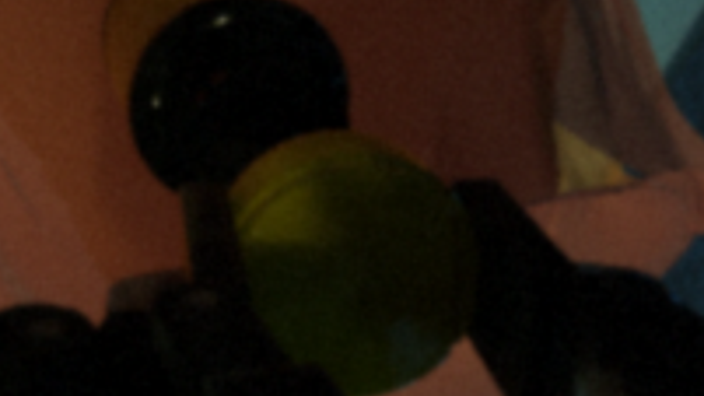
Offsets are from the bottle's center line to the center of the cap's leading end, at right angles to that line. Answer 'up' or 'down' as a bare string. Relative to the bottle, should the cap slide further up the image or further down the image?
up
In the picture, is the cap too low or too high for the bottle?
It's too low in the picture.
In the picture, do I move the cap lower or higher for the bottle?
Move it higher in the picture.
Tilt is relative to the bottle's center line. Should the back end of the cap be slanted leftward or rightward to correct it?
It should be slanted rightward.
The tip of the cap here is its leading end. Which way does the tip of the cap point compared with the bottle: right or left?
Right
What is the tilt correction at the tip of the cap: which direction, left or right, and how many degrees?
Left, 5°
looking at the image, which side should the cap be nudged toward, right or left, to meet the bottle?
left
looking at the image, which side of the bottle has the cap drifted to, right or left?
right
